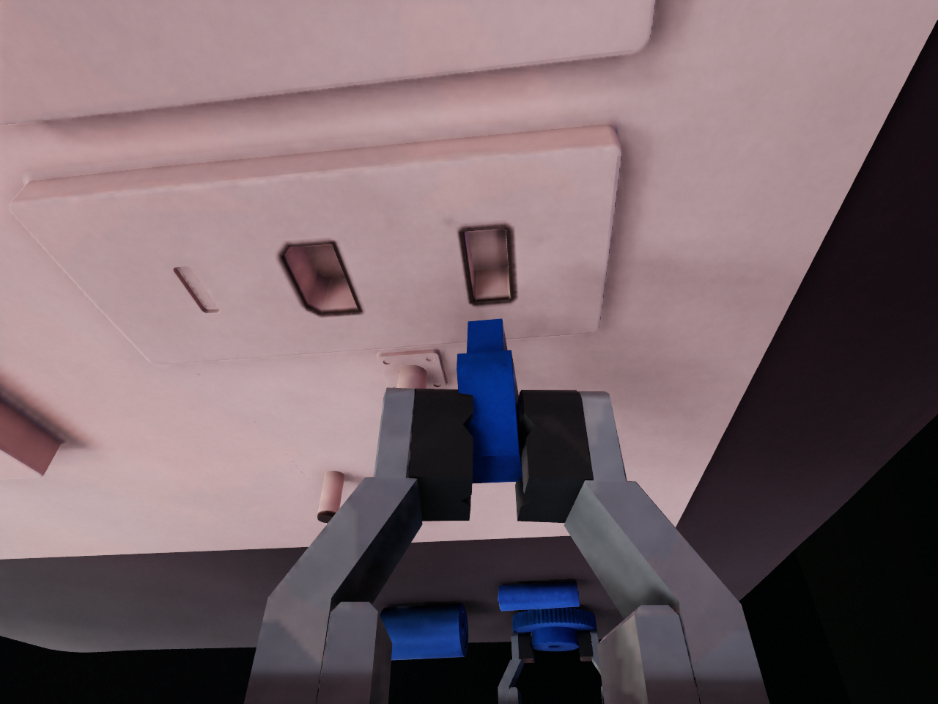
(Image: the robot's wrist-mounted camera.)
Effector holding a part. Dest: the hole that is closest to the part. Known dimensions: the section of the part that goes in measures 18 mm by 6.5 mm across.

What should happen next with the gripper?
Turn the part 3° clockwise, as seen from its back end. Shift the part 3.0 mm nearer to the camera. Then push it straight in.
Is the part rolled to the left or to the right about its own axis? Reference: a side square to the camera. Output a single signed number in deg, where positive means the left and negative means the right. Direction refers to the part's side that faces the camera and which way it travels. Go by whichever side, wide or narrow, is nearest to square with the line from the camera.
+6
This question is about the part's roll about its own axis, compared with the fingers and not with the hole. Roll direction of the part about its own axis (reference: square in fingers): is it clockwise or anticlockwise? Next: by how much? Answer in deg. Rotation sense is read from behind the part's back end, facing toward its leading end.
Anticlockwise, 11°
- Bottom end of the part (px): (491,350)
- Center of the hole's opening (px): (488,267)
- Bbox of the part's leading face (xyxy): [467, 317, 511, 378]
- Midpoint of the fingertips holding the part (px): (494,401)
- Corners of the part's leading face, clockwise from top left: (467,321), (502,317), (511,375), (481,378)
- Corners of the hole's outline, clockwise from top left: (463,232), (505,228), (510,299), (473,302)
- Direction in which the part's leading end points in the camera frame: [0.01, -0.77, 0.64]
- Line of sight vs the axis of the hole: 42°
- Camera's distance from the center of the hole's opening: 11.5 cm
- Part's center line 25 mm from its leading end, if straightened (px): (495,467)
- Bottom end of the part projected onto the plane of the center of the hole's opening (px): (488,278)
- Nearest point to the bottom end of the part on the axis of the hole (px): (491,340)
